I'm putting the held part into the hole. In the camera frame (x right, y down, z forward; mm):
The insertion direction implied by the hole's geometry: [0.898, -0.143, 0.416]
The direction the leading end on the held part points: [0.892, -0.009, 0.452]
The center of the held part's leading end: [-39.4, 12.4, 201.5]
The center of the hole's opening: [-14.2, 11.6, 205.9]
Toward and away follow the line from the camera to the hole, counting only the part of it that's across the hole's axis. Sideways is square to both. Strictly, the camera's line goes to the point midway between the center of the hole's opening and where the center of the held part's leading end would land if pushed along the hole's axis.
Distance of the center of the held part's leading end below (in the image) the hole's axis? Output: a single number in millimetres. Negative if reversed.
-3.4
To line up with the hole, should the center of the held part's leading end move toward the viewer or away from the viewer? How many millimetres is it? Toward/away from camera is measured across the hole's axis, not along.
6.3 mm toward
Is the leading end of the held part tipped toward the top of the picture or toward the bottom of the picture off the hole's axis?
down
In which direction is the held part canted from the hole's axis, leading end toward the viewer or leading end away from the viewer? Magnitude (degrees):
3 degrees away
